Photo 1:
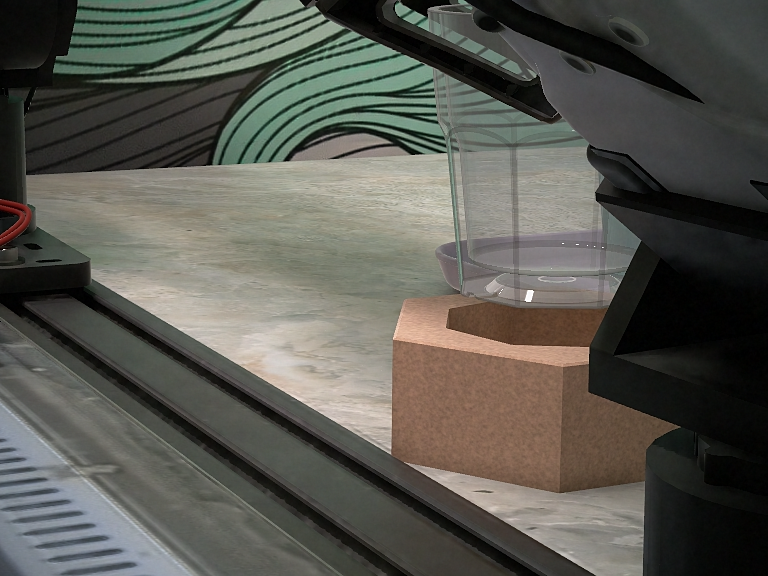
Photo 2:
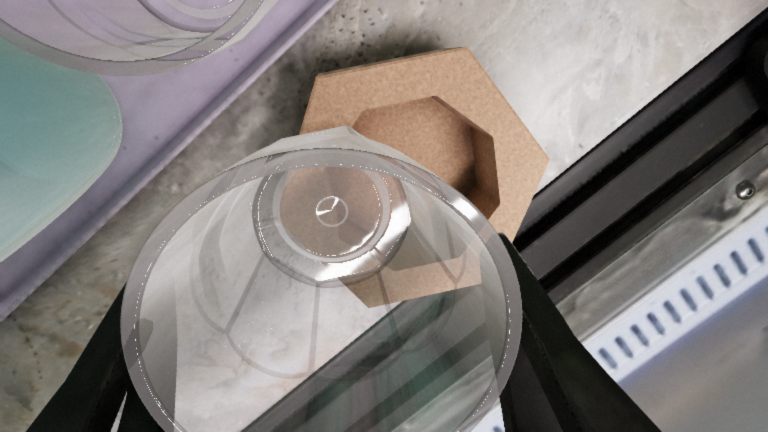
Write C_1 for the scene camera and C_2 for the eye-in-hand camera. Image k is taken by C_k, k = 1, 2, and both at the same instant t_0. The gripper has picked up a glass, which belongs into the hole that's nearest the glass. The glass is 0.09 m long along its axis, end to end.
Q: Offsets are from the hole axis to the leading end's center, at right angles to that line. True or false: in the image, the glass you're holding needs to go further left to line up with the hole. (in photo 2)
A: False
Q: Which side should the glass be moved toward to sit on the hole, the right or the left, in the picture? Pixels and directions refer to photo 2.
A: right
